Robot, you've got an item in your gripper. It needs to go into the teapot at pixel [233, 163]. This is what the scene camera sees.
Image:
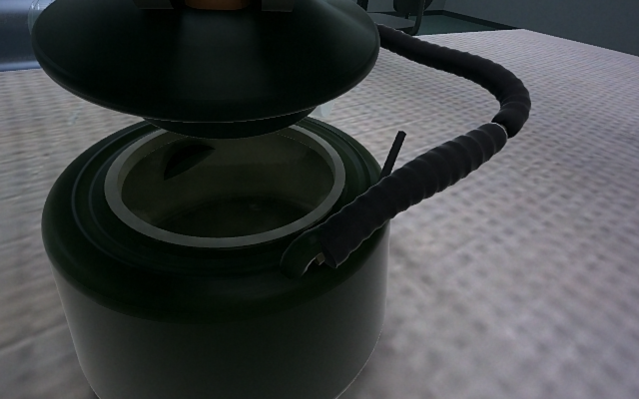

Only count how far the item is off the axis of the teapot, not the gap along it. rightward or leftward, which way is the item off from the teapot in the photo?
rightward
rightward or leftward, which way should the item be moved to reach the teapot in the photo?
leftward
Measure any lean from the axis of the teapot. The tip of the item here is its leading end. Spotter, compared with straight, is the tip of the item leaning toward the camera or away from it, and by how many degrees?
Away from the camera, 9.9°
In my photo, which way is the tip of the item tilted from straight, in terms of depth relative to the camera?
Away from the camera
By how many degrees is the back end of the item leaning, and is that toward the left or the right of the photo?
2.2°, toward the left.
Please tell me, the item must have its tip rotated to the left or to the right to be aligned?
To the left.
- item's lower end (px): (230, 80)
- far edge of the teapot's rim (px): (229, 118)
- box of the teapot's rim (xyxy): [118, 118, 336, 237]
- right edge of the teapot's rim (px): (332, 157)
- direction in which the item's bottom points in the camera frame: [-0.09, 0.66, 0.75]
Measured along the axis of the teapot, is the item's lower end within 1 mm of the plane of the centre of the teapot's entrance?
no
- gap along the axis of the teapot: 22 mm
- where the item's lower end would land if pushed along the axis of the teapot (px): (237, 163)
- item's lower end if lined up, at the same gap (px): (225, 80)
